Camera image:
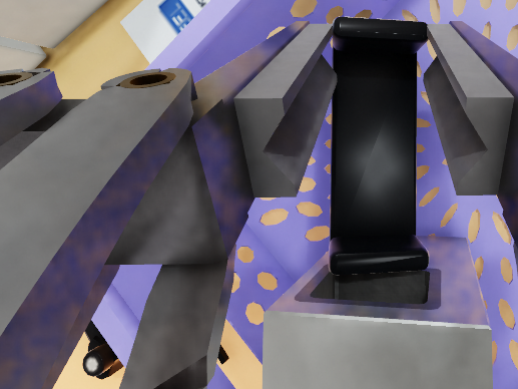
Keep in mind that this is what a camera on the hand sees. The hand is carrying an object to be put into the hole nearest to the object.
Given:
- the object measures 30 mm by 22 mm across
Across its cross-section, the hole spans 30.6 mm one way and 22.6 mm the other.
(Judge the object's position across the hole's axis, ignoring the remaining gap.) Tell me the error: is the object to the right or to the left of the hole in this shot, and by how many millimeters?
To the right, 0.6 millimeters
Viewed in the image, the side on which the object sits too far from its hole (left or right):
Right
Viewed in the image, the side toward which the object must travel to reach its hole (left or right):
Left
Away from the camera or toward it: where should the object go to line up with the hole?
Toward it
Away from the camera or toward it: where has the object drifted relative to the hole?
Away from it
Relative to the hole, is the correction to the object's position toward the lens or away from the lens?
Toward the lens
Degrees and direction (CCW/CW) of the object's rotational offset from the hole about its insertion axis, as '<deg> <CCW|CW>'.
17 CCW
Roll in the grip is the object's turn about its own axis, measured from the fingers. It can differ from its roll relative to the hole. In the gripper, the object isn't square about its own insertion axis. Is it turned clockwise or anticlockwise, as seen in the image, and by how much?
anticlockwise, 8°
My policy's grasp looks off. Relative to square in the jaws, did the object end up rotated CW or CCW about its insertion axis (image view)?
CCW
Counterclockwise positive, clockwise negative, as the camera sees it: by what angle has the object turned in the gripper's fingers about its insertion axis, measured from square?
8°
